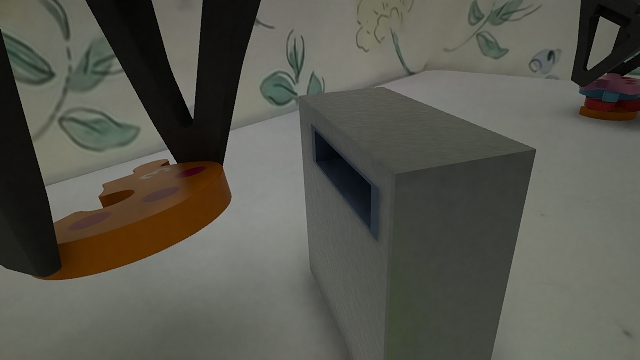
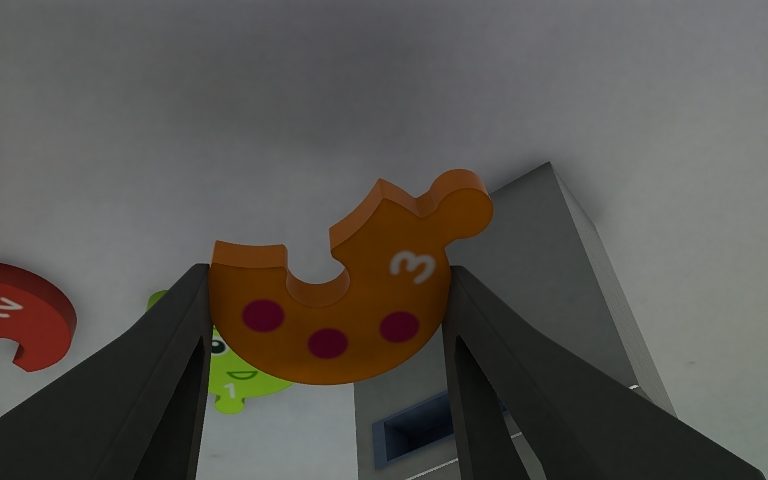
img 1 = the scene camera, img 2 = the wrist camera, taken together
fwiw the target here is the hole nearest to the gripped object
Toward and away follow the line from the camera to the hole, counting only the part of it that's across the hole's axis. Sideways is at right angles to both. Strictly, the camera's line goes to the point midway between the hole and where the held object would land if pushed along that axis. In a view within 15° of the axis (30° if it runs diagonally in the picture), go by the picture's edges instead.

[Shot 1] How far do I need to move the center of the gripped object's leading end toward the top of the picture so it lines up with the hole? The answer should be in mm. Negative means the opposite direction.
-1.6
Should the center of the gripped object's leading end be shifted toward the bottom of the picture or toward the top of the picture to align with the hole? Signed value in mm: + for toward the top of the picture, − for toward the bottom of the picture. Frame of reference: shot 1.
-1.6
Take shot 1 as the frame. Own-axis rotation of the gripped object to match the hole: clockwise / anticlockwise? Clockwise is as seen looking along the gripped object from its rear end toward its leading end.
Clockwise
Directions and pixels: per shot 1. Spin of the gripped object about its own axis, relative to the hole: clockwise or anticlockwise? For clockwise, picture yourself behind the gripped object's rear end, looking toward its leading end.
Anticlockwise
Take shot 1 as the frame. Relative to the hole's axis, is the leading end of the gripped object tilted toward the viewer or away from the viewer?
Toward
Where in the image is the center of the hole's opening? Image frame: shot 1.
(337,171)
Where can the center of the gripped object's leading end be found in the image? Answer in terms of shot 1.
(227,183)
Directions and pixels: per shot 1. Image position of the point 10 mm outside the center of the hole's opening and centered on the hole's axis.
(304,177)
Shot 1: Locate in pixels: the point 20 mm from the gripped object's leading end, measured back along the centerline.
(150,204)
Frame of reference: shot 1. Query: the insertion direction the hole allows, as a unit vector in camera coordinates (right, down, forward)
[0.95, -0.16, 0.25]
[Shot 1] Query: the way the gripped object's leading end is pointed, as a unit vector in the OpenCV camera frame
[0.96, -0.26, 0.12]
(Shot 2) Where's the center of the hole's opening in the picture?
(458,409)
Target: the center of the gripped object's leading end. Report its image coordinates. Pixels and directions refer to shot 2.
(391,356)
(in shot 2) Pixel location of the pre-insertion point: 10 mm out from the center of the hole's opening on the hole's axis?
(437,392)
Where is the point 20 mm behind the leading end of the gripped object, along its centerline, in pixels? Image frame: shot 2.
(342,298)
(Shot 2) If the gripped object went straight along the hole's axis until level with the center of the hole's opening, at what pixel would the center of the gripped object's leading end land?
(462,412)
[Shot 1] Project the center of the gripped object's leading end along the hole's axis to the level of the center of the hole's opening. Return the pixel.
(336,166)
